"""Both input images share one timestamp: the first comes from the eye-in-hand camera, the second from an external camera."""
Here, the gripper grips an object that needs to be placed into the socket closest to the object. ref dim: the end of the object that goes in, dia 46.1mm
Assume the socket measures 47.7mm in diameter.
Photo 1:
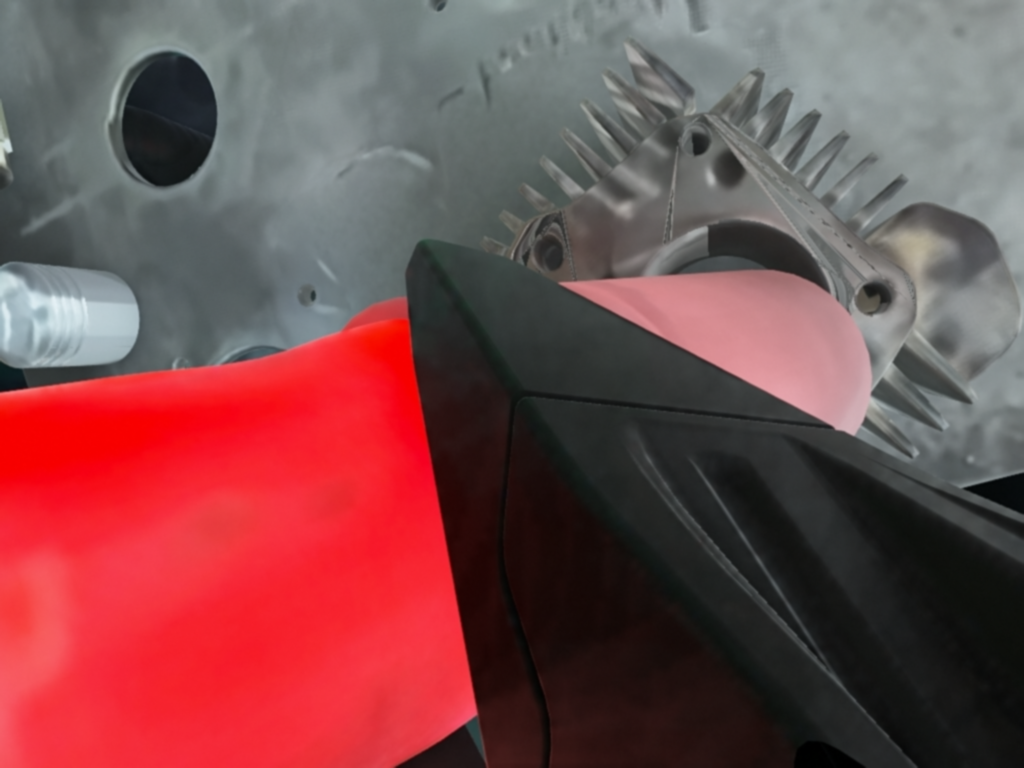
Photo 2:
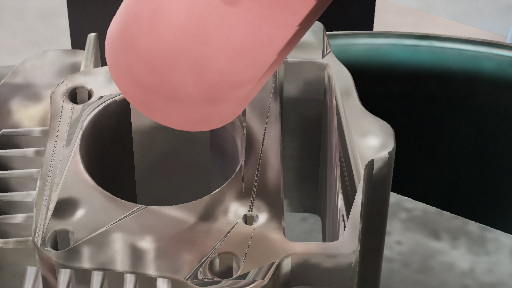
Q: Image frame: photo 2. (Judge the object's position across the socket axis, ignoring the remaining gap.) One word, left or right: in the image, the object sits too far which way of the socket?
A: right
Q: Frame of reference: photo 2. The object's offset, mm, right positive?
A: 6.4 mm
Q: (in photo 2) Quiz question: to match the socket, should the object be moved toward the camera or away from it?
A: Toward it
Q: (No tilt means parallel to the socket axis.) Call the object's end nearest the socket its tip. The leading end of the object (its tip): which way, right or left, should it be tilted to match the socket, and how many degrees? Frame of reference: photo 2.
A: Right, 21°
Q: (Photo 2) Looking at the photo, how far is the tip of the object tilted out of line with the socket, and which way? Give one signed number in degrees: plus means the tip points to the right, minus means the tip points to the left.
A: -21°
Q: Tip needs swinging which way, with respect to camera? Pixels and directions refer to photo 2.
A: Toward the camera.
